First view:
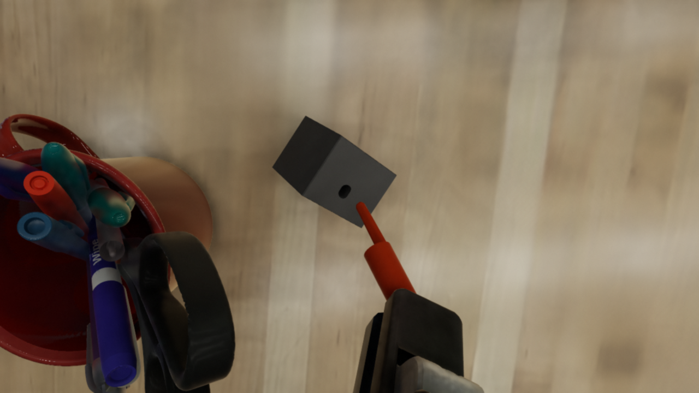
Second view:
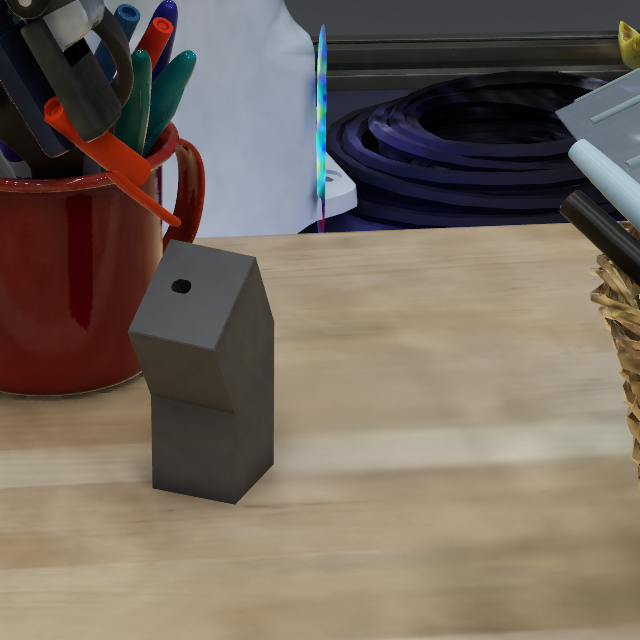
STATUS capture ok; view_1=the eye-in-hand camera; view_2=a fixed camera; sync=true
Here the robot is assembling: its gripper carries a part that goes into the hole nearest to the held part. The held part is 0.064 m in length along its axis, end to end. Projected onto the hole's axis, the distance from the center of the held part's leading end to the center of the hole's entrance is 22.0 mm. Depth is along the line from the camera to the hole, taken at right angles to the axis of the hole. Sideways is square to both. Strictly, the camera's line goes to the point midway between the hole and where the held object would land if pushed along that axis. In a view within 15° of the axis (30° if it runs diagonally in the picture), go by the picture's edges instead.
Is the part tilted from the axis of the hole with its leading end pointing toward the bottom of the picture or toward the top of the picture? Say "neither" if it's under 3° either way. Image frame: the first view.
Up
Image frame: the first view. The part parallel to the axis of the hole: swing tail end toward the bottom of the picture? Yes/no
No
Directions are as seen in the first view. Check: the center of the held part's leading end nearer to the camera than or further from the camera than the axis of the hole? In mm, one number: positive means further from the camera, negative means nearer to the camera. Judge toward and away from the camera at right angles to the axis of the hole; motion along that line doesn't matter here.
-8
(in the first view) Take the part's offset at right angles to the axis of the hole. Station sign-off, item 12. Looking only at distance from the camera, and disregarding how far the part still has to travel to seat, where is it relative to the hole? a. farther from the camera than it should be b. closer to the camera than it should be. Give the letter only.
b
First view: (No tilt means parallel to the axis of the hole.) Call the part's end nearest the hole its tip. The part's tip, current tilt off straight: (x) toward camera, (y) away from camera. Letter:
x
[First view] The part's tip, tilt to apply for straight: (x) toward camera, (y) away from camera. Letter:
y
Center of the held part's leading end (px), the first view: [358, 203]
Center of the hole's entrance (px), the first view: [344, 191]
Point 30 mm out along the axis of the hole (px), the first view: [383, 221]
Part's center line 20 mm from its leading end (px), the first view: [381, 246]
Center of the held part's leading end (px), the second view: [177, 224]
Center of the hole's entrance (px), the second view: [181, 286]
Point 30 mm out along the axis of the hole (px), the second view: [162, 228]
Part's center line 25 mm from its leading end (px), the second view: [128, 186]
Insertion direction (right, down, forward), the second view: [0.14, 0.56, 0.82]
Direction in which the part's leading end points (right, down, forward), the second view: [0.54, 0.41, 0.73]
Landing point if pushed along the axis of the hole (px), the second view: [191, 266]
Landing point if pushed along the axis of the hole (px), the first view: [332, 182]
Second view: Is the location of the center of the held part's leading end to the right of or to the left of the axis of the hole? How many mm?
5 mm right
